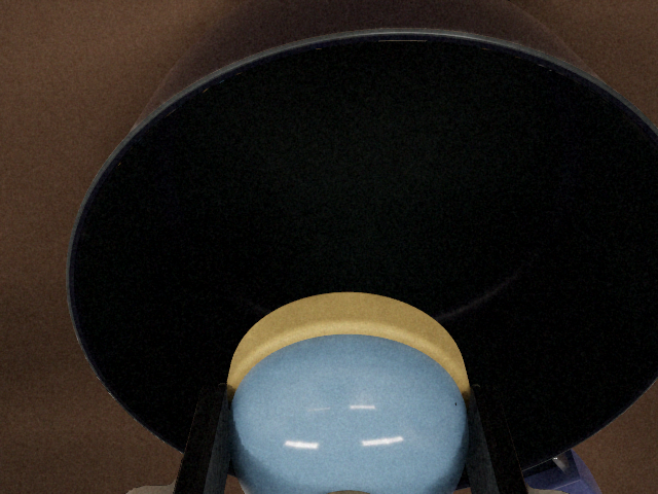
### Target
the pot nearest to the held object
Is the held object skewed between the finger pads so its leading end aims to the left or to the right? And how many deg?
0°

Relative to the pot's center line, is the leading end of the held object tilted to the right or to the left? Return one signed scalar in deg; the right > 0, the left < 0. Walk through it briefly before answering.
Leading end at [346, 383]
30 mm back along its center line: [348, 478]
If it were straight, that would be at [349, 484]
The difference has a component of 0.7 px to the left
At about 4.24 px/mm, that's 0.7 / 4.24 = 0.2 mm
Its tail end leans asin(0.2 / 30) = 0° that way
Answer: 0

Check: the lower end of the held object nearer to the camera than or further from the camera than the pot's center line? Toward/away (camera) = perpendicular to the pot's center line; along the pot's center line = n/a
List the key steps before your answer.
Leading end at [346, 383], pot at [379, 339]
Gap along the axis ≈ 8.3 mm
Pushed straight in, it lands at [346, 360]
Its miss has a component of 20.2 px further from the camera
Scale that way ≈ 2.4 px/mm
Offset = 20.2 / 2.4 = 8.4 mm
Answer: further

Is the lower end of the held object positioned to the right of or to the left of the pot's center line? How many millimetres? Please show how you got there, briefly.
Leading end at [346, 383], pot at [379, 339]
Gap along the axis ≈ 8.3 mm
Pushed straight in, it lands at [346, 360]
Its miss has a component of 34.7 px to the left
Scale that way ≈ 3.51 px/mm
Offset = 34.7 / 3.51 = 9.9 mm
Answer: 9.9 mm left

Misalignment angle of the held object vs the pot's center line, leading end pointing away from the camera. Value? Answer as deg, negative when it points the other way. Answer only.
5

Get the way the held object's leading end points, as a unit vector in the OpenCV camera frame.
[0.02, -0.54, 0.84]

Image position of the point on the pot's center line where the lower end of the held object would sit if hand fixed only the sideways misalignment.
[381, 361]
